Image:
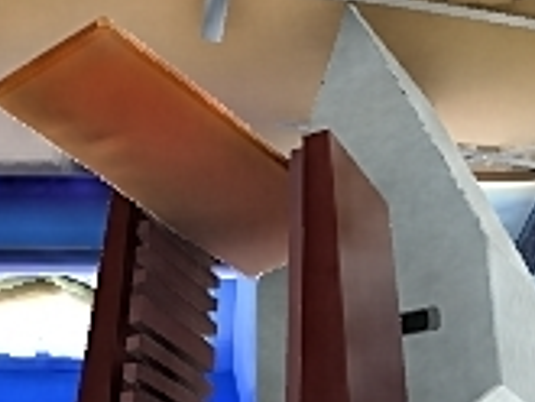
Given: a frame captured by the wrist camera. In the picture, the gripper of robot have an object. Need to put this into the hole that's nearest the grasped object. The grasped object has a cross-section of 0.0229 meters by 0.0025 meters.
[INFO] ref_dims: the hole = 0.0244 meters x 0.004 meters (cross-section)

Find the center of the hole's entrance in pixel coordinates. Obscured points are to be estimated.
(369, 330)

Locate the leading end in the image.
(308, 249)

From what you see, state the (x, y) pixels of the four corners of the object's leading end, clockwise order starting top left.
(248, 268), (369, 216), (372, 229), (250, 281)

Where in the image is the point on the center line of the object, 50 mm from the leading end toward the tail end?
(121, 114)

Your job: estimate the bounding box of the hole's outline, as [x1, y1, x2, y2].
[311, 308, 429, 350]

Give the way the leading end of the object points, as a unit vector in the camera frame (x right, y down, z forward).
[0.56, 0.35, 0.75]

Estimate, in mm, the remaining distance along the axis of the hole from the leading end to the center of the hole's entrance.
32.2 mm

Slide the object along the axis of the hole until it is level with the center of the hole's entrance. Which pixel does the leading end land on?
(385, 307)

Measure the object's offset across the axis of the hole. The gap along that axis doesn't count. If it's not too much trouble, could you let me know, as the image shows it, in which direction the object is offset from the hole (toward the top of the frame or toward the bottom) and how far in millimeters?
Toward the top of the frame, 3.8 mm

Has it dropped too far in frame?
No

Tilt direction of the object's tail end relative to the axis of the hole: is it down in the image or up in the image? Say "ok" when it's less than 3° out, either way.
ok

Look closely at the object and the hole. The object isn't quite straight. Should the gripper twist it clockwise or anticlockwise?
clockwise

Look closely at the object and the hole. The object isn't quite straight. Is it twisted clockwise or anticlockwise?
anticlockwise
